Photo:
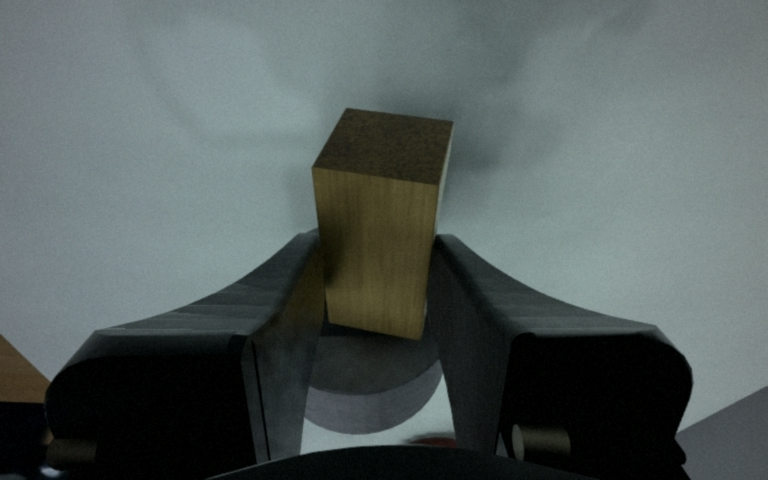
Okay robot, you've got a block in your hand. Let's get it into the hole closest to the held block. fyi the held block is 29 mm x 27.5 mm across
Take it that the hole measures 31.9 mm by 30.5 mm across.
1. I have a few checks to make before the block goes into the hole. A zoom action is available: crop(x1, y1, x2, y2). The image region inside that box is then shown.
crop(280, 140, 590, 450)
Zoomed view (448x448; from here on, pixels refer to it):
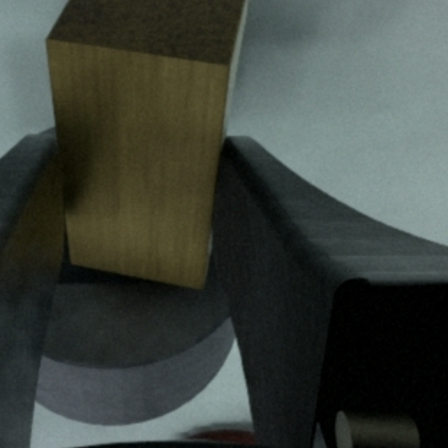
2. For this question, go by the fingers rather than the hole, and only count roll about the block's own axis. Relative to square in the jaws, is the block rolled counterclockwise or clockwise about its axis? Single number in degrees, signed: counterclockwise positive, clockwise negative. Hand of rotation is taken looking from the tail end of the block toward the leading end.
-14
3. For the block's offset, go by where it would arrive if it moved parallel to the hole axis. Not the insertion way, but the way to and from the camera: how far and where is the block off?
2.6 mm too close to the camera
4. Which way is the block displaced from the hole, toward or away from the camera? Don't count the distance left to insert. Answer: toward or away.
toward
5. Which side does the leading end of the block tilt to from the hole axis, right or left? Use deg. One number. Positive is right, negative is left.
0
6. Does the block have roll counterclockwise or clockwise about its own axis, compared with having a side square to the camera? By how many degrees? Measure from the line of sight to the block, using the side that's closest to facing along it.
clockwise, 12 degrees
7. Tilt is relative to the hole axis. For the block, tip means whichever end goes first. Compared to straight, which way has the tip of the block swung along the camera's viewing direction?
Toward the camera
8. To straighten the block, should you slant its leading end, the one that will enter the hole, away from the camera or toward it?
away
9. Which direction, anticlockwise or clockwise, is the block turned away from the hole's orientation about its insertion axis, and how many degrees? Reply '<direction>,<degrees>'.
clockwise,14
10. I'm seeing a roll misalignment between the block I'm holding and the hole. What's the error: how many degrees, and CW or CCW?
14° CW
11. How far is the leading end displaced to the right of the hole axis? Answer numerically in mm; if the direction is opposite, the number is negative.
8.5
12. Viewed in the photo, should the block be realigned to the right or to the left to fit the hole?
Left
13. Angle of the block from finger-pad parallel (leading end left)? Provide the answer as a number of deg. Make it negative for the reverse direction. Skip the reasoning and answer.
0
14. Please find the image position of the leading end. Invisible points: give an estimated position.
(150, 226)
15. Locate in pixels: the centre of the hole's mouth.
(112, 223)
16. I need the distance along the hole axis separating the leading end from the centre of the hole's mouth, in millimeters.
2.7 mm
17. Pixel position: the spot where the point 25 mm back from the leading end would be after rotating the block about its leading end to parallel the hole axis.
(152, 158)
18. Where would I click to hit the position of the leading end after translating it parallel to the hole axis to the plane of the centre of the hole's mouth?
(149, 233)
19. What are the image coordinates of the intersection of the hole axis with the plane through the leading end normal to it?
(112, 217)
